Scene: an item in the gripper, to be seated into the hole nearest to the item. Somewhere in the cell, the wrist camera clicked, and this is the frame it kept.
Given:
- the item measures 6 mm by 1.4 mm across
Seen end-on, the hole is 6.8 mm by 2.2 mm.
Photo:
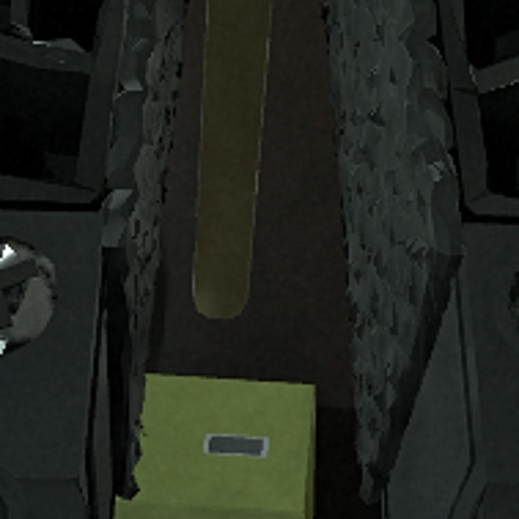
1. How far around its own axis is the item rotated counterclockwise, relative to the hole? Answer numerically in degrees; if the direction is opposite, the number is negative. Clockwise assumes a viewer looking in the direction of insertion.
1
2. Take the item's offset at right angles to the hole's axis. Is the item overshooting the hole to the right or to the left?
left
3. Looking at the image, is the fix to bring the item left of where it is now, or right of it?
The fix is to bring it right.
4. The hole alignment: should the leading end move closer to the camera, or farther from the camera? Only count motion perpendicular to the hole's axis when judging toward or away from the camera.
Farther
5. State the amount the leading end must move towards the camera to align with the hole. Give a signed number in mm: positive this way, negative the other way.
-1.4
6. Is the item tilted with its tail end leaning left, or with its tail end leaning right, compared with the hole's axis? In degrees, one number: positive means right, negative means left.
5
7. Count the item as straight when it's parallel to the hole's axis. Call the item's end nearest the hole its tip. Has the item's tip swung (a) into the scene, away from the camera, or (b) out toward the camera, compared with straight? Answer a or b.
b
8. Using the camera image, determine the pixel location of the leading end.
(219, 314)
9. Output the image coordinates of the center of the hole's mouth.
(235, 445)
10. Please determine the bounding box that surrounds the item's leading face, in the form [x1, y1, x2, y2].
[195, 307, 242, 321]
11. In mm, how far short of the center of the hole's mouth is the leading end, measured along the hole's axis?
31.2 mm
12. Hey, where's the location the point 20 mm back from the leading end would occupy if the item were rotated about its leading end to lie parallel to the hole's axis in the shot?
(212, 201)
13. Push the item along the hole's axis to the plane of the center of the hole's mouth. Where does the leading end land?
(227, 457)
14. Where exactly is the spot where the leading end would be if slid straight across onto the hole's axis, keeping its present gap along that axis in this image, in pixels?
(228, 301)
